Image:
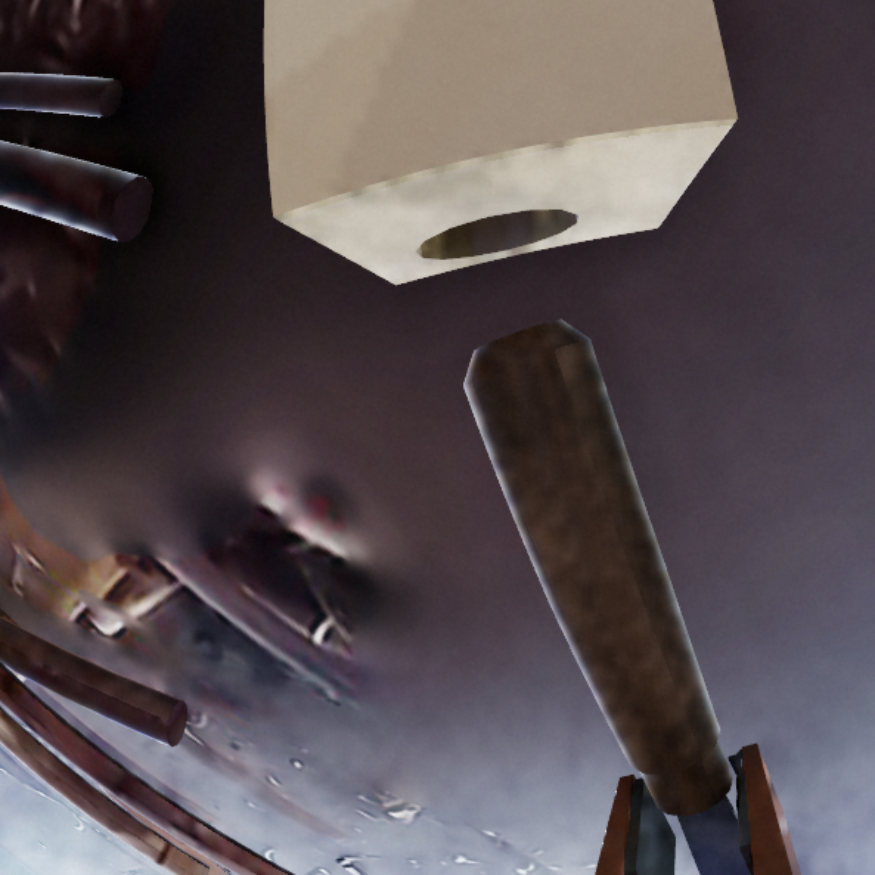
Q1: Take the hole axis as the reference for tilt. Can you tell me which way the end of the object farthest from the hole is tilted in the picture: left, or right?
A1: Right
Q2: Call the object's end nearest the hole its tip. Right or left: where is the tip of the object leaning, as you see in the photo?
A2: left
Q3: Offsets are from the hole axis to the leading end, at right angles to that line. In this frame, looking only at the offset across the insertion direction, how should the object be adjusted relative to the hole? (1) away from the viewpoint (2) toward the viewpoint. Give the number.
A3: 2
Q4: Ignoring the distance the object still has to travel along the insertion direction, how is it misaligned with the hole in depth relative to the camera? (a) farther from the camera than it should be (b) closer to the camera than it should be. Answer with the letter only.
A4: a
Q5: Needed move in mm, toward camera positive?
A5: 12.5 mm
